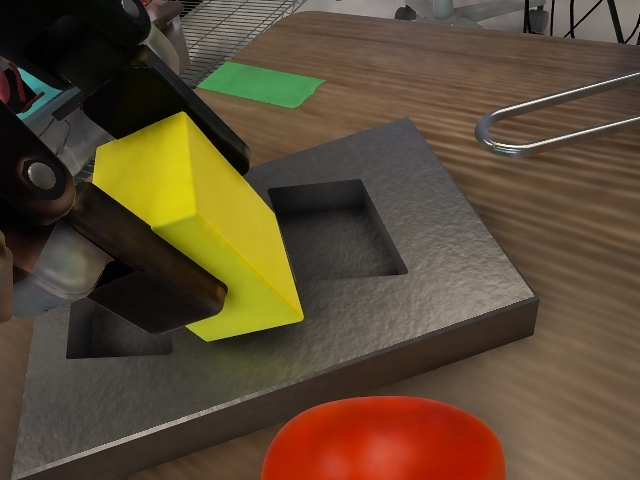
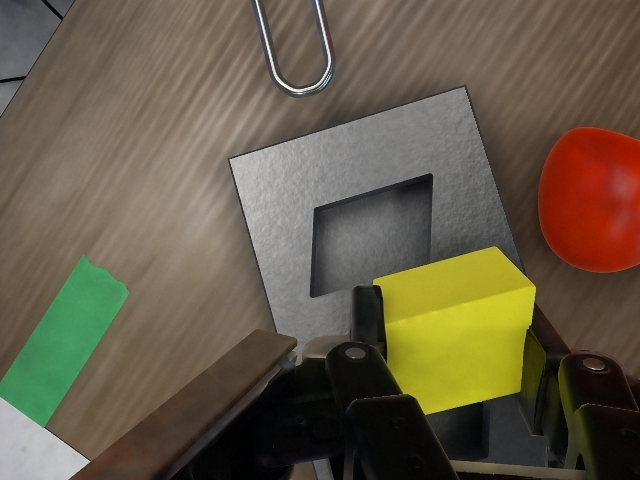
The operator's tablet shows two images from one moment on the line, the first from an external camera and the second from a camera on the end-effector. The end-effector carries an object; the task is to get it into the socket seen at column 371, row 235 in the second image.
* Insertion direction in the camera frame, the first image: [0.19, 0.67, 0.72]

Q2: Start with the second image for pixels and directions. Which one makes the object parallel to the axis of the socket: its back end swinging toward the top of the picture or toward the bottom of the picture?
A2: Up

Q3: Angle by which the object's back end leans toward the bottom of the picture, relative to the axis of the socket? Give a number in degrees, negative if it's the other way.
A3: 17
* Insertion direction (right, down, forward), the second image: [0.10, 0.06, 0.99]
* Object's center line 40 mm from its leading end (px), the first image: (137, 175)
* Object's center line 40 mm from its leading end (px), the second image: (451, 359)

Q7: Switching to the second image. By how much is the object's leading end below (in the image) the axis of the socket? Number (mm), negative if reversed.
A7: 22

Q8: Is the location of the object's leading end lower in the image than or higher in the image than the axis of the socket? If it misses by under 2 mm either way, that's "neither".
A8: Lower
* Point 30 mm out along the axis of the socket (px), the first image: (309, 143)
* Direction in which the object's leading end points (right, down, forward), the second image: [0.05, -0.23, 0.97]
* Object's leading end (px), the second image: (430, 305)
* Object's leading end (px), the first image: (243, 274)

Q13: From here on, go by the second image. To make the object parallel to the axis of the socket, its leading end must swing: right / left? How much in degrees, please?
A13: Right, 2°
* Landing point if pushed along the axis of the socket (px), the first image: (248, 286)
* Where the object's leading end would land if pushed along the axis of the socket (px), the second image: (429, 304)
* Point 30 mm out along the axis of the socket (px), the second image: (369, 228)
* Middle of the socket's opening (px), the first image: (330, 226)
